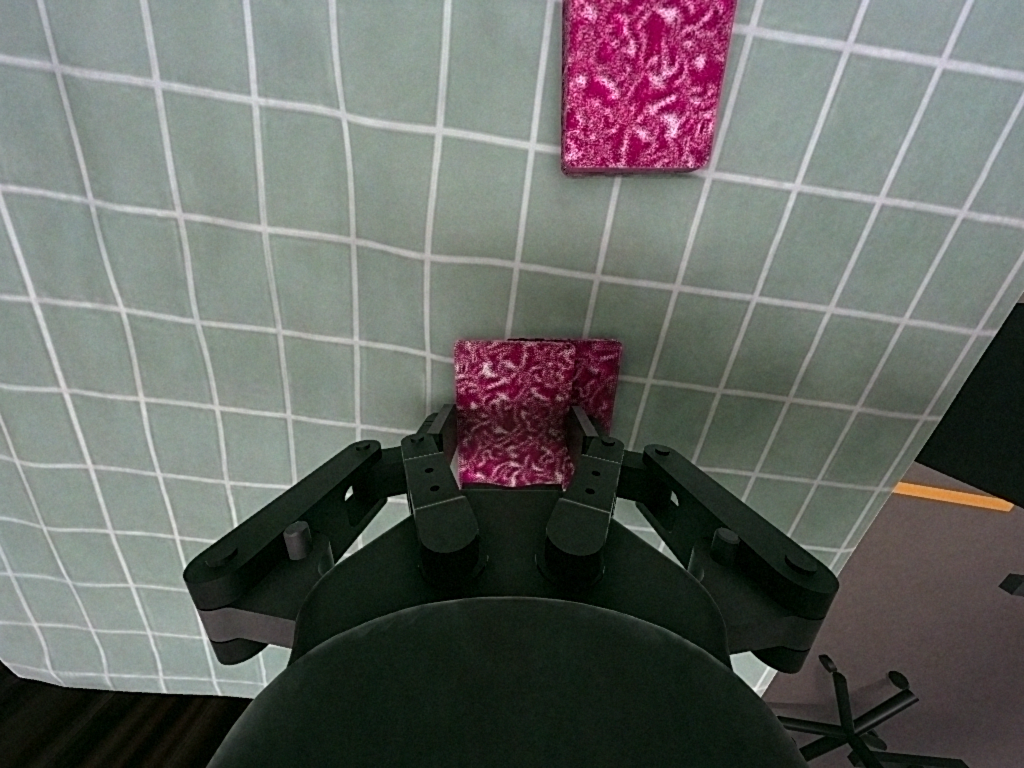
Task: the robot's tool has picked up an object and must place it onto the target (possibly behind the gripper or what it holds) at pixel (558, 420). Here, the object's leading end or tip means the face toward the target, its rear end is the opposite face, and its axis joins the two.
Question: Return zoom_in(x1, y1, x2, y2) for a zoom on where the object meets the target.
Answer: zoom_in(340, 250, 730, 640)
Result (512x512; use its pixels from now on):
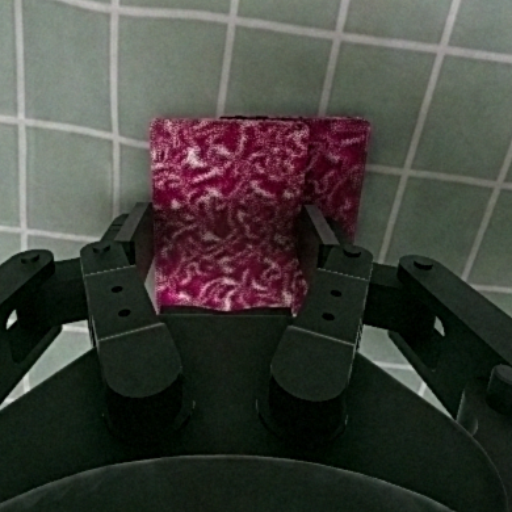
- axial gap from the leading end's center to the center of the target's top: 3.6 mm
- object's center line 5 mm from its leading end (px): [225, 233]
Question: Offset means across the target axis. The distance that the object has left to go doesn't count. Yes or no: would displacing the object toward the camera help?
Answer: No
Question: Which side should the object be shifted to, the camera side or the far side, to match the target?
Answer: The far side, 4.5 mm.
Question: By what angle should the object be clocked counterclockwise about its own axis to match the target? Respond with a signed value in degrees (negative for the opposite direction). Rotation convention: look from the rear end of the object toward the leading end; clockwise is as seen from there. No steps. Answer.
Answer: 0
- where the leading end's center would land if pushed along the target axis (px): [226, 224]
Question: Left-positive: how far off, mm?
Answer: 24.6 mm
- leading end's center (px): [226, 227]
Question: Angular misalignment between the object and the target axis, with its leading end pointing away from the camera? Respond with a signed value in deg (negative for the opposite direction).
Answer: 1
